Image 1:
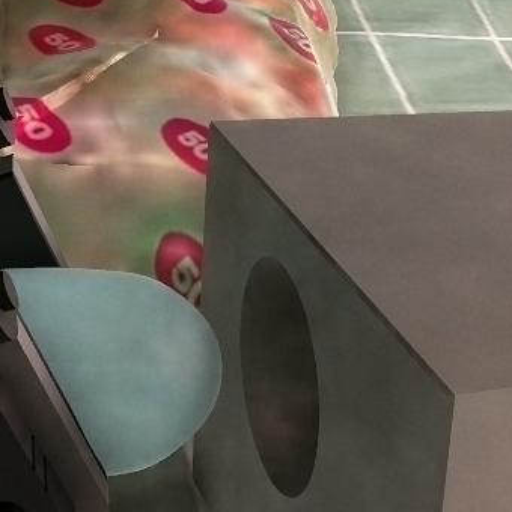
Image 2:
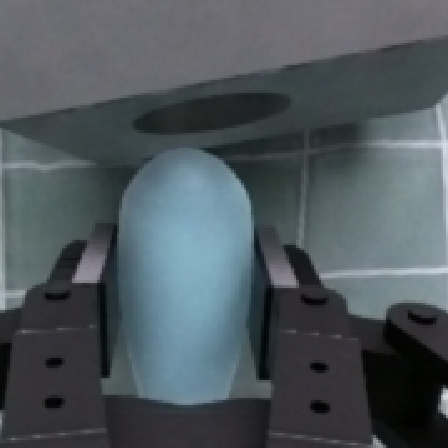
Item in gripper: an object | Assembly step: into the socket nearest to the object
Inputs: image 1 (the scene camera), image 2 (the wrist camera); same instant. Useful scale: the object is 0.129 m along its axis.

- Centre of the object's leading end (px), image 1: (221,368)
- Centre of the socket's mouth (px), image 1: (276,376)
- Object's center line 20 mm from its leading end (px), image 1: (83,372)
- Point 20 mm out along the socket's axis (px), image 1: (142,392)
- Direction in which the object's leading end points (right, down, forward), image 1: [0.93, 0.02, 0.38]
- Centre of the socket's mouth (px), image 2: (212,115)
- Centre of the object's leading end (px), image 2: (186,149)
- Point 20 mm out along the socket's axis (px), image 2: (224,202)
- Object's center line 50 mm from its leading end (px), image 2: (184,364)
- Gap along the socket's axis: 6.3 mm
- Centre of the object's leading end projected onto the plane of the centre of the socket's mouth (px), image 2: (182,122)
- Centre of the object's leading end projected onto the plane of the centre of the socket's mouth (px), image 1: (261,363)
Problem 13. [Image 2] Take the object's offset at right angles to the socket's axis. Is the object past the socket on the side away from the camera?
Yes
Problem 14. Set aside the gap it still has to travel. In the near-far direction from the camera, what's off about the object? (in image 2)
It's too far from the camera.
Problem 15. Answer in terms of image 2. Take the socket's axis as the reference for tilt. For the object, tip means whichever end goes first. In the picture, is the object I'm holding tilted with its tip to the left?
No
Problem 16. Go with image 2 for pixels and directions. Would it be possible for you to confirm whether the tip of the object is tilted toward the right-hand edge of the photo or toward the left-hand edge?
It is tilted toward the right-hand edge.
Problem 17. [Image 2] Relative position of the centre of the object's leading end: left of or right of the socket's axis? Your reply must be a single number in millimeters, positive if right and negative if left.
-7.0
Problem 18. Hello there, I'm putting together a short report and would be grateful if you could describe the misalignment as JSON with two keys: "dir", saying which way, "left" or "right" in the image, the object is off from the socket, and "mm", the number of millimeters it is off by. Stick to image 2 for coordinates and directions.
{"dir": "left", "mm": 7.0}
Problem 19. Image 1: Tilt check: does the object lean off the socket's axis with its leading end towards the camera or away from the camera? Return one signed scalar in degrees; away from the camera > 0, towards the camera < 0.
-7
